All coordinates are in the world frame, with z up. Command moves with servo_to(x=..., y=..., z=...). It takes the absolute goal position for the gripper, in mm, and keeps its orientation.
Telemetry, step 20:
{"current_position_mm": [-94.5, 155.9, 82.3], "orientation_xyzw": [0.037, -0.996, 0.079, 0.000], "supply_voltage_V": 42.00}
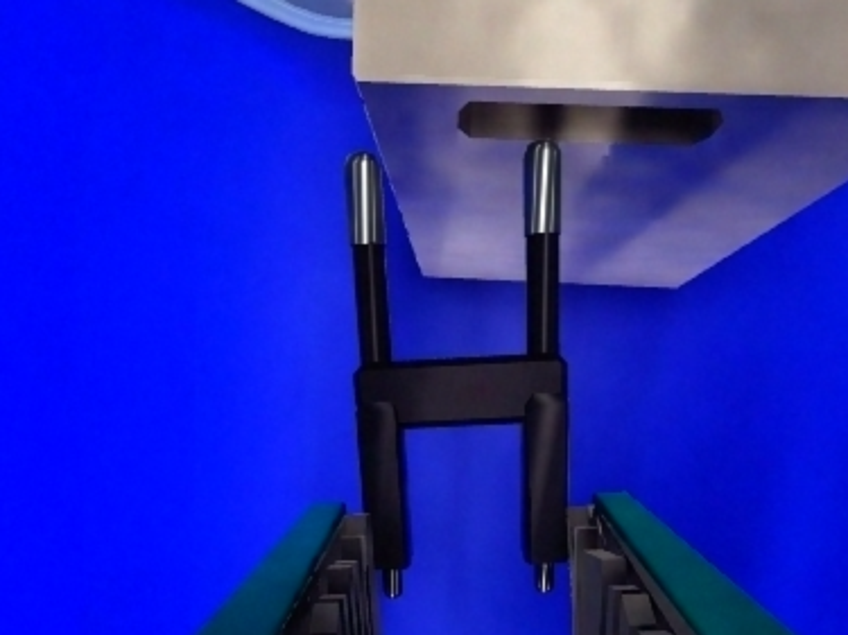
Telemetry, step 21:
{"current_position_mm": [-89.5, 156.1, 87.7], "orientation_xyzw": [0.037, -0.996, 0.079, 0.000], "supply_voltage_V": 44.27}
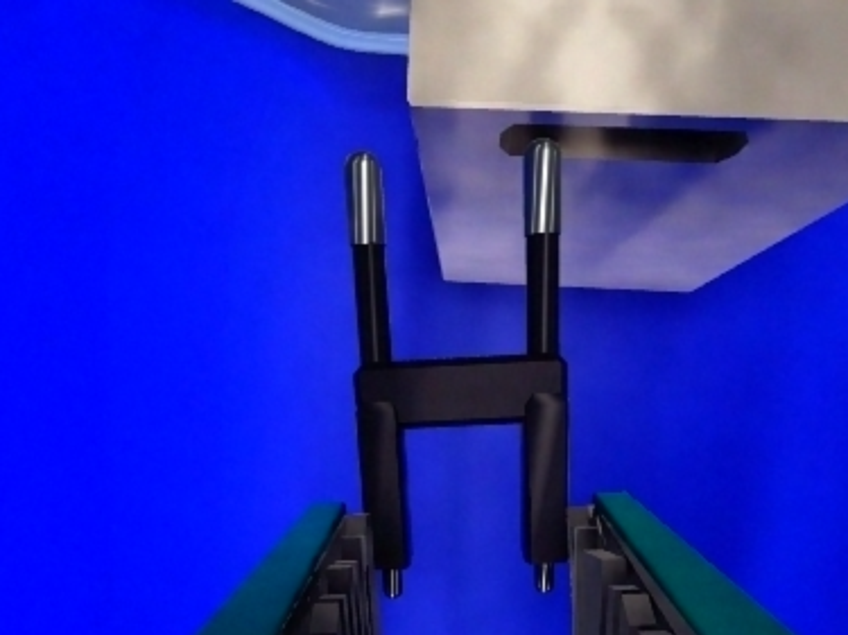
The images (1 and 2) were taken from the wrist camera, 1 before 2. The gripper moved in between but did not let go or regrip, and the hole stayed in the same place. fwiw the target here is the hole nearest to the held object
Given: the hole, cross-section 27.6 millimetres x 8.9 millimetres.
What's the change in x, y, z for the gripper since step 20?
[5.0, 0.2, 5.4]
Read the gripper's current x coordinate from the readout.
-89.5 mm
